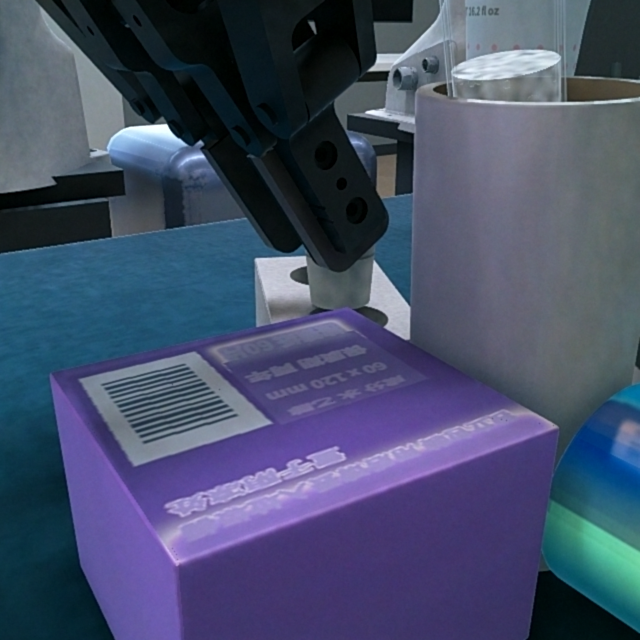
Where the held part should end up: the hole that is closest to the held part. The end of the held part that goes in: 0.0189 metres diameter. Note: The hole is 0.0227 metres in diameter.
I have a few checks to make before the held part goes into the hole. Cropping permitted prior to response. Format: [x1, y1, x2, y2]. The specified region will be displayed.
[290, 250, 450, 410]
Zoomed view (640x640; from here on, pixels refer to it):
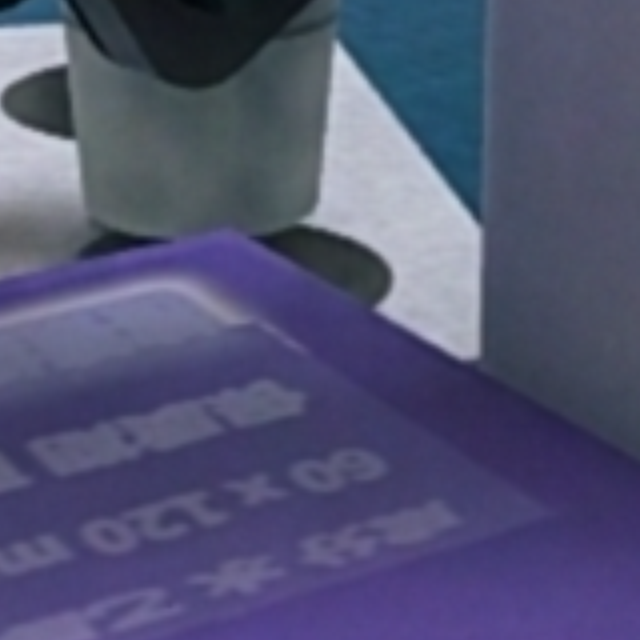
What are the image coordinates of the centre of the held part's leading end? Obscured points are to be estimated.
(201, 206)
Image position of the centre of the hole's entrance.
(229, 273)
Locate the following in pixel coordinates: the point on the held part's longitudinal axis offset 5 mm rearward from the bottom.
(200, 137)
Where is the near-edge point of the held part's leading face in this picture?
(199, 242)
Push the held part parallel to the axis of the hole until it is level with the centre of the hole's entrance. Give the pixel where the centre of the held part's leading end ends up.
(200, 242)
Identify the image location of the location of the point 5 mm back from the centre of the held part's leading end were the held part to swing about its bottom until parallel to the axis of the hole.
(202, 139)
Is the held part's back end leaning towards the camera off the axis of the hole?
no
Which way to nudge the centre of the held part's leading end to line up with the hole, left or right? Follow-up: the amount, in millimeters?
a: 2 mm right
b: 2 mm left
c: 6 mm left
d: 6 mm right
a
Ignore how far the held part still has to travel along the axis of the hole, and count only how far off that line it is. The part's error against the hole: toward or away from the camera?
Away
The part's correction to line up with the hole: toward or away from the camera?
Toward
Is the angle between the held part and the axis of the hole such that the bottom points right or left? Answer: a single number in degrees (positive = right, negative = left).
1
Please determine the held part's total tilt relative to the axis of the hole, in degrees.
3
